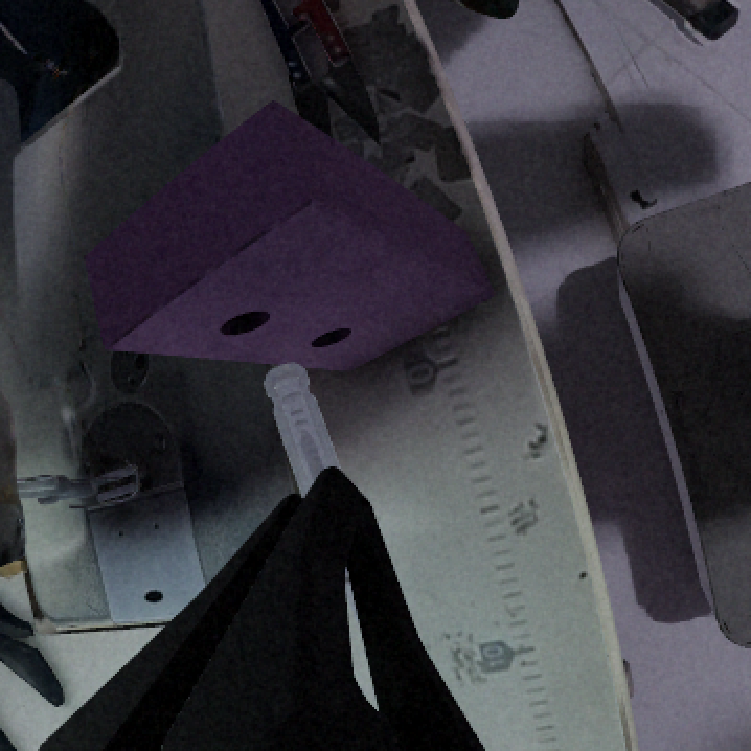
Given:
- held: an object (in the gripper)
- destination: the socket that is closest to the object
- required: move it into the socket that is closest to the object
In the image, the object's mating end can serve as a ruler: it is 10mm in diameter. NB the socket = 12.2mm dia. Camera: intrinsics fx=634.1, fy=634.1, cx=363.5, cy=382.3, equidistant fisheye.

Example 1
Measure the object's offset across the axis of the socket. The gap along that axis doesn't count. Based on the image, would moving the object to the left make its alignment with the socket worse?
No
